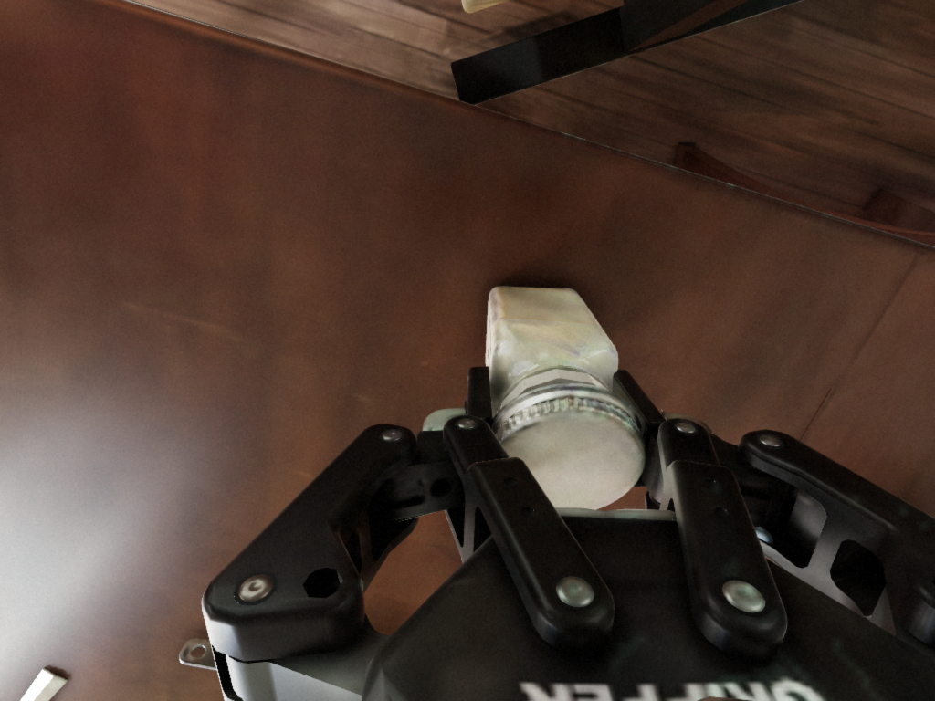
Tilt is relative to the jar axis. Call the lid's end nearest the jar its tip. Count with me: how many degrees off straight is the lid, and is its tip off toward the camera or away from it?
12 degrees, toward the camera.
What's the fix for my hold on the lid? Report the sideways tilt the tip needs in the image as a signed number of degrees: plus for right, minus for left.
-4°
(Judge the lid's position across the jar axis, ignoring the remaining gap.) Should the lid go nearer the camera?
No
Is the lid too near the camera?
Yes
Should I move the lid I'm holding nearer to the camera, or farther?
I should move it farther.
